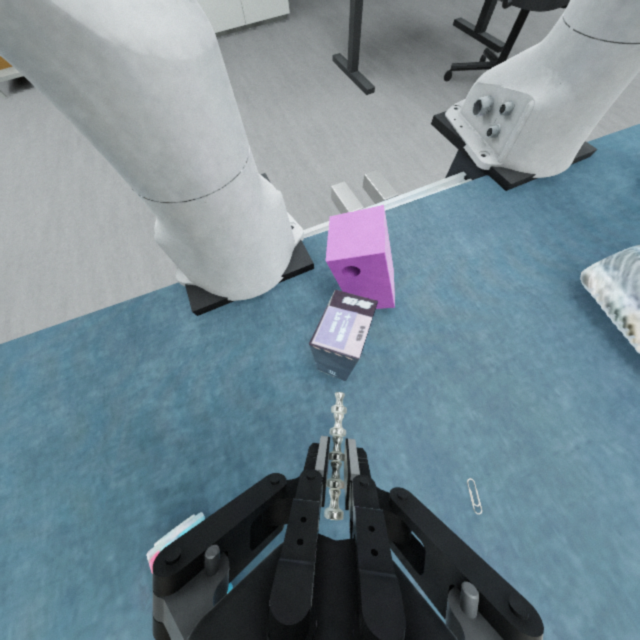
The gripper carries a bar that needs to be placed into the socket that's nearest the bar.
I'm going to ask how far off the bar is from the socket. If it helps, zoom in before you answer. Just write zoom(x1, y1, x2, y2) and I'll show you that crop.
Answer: zoom(210, 200, 520, 510)
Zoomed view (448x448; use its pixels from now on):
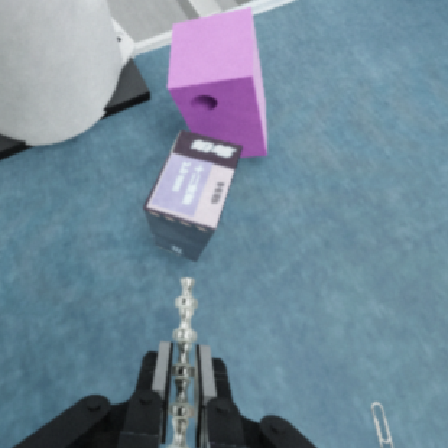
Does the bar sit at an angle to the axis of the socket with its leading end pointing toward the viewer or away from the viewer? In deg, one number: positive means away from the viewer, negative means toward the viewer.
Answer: 9
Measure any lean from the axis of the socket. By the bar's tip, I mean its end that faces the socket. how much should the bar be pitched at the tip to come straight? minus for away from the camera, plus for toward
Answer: +9°
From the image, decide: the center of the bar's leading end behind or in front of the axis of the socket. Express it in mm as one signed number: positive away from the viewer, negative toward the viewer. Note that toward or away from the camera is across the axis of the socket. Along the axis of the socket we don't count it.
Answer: 5
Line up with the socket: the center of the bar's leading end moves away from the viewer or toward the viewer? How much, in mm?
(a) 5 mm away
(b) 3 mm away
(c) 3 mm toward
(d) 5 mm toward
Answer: d
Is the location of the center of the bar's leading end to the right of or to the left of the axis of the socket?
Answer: Left
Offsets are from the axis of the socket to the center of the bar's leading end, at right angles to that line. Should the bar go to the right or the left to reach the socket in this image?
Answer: The right
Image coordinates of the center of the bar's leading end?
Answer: (187, 278)
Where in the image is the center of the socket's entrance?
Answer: (203, 103)
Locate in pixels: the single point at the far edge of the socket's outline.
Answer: (203, 111)
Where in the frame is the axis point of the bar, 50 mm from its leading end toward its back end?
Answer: (182, 382)
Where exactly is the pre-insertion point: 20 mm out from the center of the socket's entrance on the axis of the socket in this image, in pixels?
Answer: (202, 129)
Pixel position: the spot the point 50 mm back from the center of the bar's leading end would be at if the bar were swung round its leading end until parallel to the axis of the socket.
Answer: (182, 381)
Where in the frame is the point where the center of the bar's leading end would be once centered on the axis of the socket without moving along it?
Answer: (196, 277)
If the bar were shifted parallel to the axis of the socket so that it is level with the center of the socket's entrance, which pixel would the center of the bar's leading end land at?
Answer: (196, 107)
